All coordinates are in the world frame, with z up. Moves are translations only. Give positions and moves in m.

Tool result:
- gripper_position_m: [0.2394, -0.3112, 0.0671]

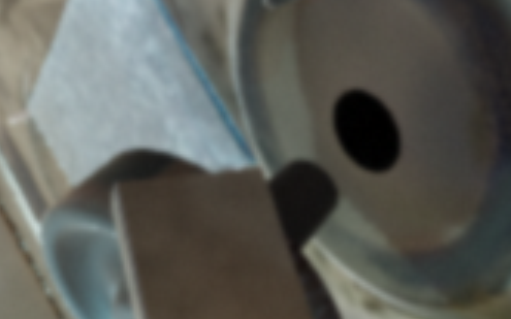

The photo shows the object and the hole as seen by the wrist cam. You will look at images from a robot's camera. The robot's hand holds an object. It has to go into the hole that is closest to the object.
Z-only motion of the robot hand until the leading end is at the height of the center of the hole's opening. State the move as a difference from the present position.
[0.0000, 0.0000, -0.0220]
